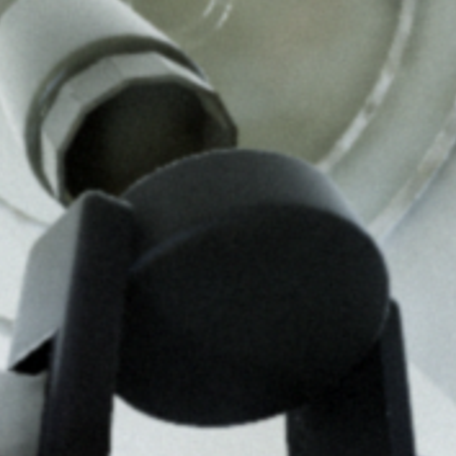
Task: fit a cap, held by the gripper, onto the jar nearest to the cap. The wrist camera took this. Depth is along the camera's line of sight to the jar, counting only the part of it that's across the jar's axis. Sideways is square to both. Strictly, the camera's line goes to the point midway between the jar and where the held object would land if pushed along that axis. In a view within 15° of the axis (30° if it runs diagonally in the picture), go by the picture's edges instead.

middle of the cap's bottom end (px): (221, 261)
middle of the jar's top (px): (150, 165)
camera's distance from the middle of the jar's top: 14.7 cm
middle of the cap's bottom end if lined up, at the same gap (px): (221, 254)
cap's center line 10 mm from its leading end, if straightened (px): (249, 296)
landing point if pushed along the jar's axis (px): (150, 171)
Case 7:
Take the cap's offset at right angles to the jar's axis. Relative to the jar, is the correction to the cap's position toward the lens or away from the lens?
Toward the lens
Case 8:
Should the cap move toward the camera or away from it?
toward
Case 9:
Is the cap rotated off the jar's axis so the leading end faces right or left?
right
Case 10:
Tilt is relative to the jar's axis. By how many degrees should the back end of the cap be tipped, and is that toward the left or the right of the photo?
12°, toward the right.
